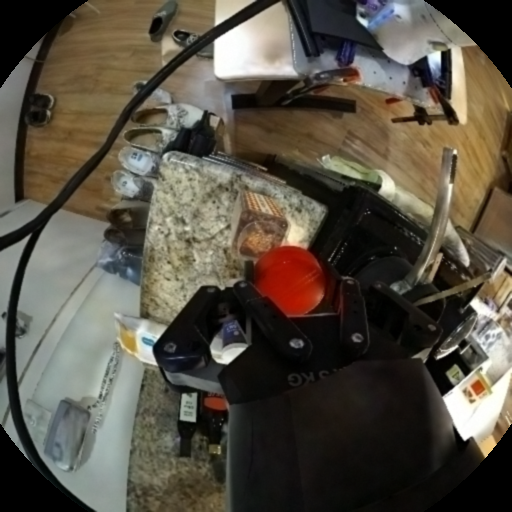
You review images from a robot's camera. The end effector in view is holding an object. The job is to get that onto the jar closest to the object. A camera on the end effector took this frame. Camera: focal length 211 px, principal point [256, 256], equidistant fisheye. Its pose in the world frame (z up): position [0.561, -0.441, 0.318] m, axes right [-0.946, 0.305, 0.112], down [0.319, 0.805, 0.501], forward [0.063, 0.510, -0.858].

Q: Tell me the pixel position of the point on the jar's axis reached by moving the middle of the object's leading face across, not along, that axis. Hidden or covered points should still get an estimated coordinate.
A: [271, 276]
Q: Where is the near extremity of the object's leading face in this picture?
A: [276, 247]
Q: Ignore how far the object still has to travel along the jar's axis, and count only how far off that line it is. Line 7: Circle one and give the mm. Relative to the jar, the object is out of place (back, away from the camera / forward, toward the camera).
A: Back, away from the camera, 4.9 mm
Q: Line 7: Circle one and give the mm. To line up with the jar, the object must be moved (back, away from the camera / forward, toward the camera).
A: Forward, toward the camera, 4.9 mm
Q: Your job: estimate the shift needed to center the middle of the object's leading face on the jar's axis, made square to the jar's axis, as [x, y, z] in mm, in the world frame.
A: [11.2, -4.8, 0.0]
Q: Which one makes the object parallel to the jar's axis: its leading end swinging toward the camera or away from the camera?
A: Toward
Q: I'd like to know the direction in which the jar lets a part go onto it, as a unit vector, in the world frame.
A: [0.00, 0.00, -1.00]
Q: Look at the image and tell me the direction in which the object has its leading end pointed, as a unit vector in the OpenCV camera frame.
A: [-0.04, -0.45, 0.89]
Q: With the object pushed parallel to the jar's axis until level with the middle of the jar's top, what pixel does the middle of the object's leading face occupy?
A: [277, 254]
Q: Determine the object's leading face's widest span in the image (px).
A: 69 px
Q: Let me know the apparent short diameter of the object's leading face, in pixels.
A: 57 px
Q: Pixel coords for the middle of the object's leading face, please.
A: [286, 276]
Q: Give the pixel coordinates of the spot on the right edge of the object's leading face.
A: [318, 266]
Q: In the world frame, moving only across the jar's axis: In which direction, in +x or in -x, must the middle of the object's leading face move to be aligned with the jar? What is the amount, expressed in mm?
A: +x, 11.2 mm
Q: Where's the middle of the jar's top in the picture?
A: [265, 254]
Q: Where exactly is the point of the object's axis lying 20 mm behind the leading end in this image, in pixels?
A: [290, 291]
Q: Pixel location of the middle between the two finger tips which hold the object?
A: [286, 269]
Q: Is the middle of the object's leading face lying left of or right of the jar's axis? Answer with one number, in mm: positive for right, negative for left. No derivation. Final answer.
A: 11.1
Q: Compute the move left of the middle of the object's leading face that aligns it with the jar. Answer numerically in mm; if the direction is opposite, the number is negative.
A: 11.1
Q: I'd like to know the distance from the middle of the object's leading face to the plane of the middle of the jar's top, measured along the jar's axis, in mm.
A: 36.9 mm
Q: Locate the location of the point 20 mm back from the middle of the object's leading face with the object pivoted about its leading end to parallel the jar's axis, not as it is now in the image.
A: [292, 292]
